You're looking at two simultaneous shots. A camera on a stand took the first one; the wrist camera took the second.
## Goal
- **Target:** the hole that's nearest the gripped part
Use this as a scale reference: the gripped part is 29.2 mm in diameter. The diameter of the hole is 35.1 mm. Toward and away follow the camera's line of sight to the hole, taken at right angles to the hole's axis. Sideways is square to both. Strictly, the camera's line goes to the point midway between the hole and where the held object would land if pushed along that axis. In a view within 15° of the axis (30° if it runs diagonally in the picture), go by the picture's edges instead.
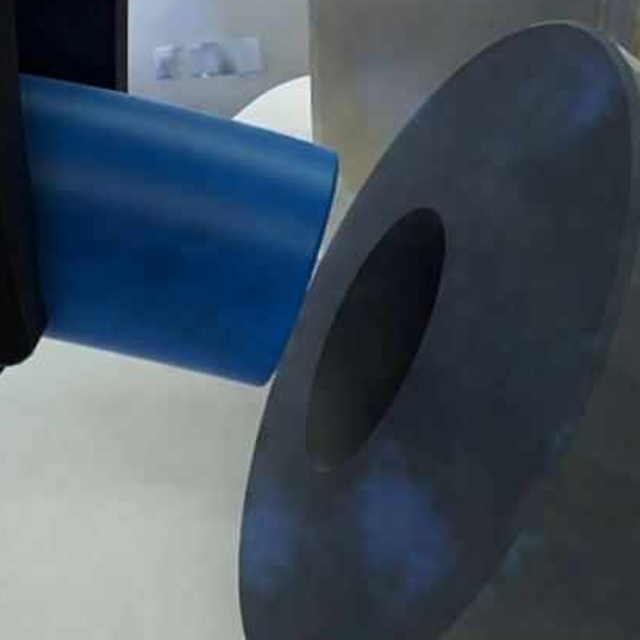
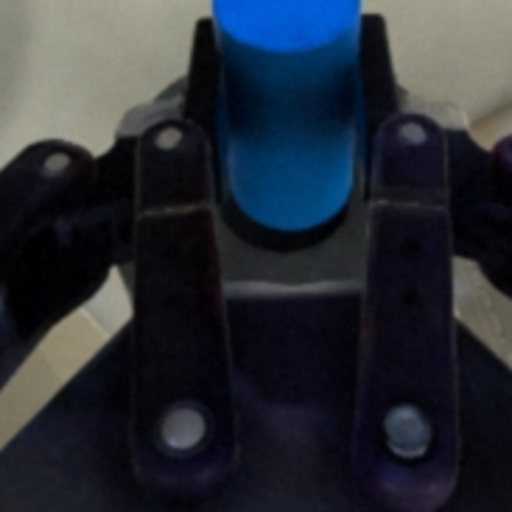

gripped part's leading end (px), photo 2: x=291, y=177
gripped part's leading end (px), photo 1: x=296, y=268
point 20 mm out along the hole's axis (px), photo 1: x=213, y=274
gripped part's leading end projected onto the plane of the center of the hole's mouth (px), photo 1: x=380, y=304
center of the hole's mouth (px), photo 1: x=365, y=334
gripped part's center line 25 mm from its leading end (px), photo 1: x=90, y=216
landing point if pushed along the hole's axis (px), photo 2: x=291, y=199
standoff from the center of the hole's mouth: 11.3 mm
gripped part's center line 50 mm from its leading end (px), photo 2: x=287, y=32
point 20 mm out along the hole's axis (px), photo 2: x=282, y=145

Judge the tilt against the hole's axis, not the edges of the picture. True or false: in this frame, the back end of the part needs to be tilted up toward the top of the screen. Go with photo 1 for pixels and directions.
True

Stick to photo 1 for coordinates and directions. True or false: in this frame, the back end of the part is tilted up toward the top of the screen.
False
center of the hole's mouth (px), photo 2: x=283, y=186

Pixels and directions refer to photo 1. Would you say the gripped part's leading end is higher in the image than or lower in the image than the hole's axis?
higher
